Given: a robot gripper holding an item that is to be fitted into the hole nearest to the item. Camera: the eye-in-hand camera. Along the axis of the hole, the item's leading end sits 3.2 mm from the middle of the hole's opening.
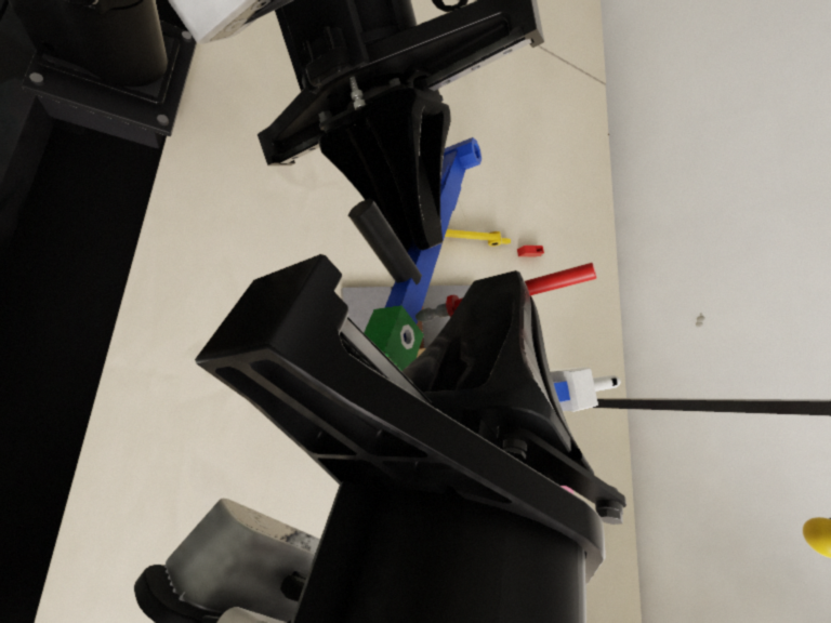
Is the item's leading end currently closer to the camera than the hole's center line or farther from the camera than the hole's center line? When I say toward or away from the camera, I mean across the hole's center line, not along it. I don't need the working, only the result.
Farther

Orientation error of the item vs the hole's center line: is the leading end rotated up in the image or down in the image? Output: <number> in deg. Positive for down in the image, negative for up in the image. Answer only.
7.3

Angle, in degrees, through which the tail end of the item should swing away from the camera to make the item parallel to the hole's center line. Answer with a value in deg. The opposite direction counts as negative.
-1.5
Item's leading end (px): (416, 317)
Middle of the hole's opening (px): (407, 336)
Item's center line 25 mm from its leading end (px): (464, 304)
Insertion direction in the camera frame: [-0.84, 0.10, 0.52]
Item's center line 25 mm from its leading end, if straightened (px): (465, 312)
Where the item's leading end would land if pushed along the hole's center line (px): (411, 318)
